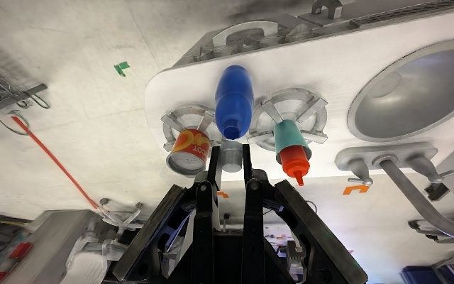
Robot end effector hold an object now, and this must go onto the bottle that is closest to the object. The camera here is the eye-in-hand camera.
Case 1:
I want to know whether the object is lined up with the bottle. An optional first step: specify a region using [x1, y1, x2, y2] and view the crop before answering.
[180, 100, 280, 200]
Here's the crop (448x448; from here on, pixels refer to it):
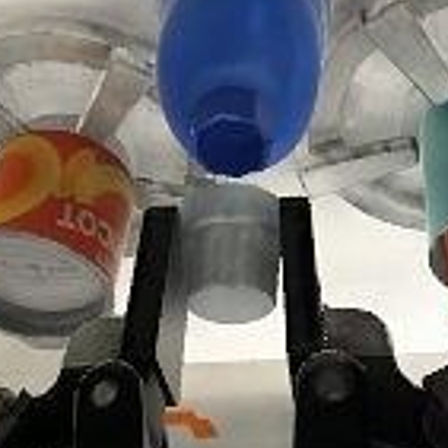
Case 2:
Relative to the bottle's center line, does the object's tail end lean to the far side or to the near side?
Far side
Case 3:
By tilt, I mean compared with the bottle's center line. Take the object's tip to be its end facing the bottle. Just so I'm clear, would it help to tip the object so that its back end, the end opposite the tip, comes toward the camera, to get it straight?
Yes
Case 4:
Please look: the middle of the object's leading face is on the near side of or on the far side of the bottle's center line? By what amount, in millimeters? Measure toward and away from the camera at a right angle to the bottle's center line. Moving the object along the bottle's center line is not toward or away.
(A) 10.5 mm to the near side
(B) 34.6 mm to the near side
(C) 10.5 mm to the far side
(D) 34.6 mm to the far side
C
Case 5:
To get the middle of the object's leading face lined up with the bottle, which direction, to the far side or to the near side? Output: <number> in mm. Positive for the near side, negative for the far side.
10.5
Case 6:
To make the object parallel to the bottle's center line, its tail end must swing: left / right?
Left
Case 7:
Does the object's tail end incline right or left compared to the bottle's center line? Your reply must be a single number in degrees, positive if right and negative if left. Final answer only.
3.0
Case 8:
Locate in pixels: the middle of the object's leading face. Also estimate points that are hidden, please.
(232, 213)
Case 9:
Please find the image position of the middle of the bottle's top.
(229, 147)
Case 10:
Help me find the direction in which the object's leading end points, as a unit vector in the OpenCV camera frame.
[0.04, -0.80, 0.59]
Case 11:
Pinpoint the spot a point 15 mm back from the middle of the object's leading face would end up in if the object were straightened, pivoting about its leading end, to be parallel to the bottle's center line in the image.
(228, 263)
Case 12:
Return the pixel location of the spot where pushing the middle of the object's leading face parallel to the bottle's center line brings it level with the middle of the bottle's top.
(235, 181)
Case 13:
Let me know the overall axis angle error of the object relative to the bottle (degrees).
10.7
